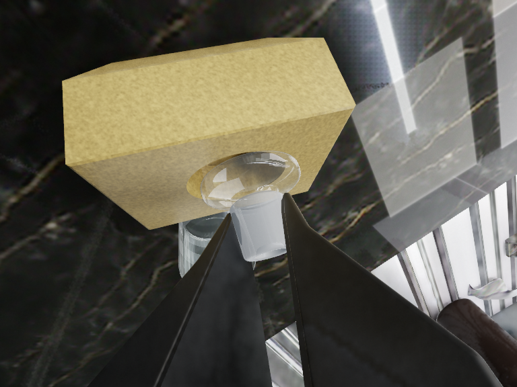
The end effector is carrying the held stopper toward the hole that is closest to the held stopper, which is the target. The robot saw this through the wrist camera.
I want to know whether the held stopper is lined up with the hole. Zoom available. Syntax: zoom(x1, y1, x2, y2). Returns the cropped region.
zoom(100, 40, 320, 260)
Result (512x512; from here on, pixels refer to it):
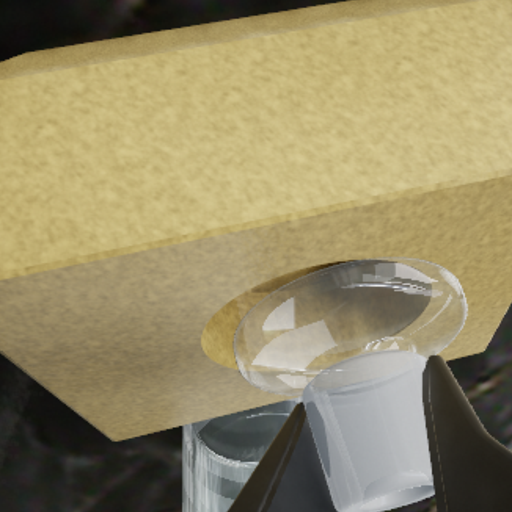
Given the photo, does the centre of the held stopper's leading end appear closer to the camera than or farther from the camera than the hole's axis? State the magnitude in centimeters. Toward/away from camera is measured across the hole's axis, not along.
0.4 cm closer
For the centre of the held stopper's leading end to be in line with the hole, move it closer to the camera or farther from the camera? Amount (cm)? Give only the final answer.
0.4 cm farther
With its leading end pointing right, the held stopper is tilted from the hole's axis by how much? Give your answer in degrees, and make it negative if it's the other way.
0
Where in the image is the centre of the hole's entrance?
[320, 323]
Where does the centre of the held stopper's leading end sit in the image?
[347, 317]
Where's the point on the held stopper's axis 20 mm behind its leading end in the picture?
[379, 431]
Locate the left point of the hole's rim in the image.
[206, 354]
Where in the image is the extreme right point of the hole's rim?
[432, 292]
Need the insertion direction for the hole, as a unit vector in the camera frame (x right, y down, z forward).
[-0.27, -0.90, 0.34]
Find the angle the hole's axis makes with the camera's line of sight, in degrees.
66
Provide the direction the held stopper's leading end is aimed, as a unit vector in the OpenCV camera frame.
[-0.26, -0.89, 0.36]
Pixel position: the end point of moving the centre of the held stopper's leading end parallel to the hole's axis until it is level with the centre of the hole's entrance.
[344, 306]
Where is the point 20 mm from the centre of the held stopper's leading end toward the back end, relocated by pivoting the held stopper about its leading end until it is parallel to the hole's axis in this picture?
[380, 431]
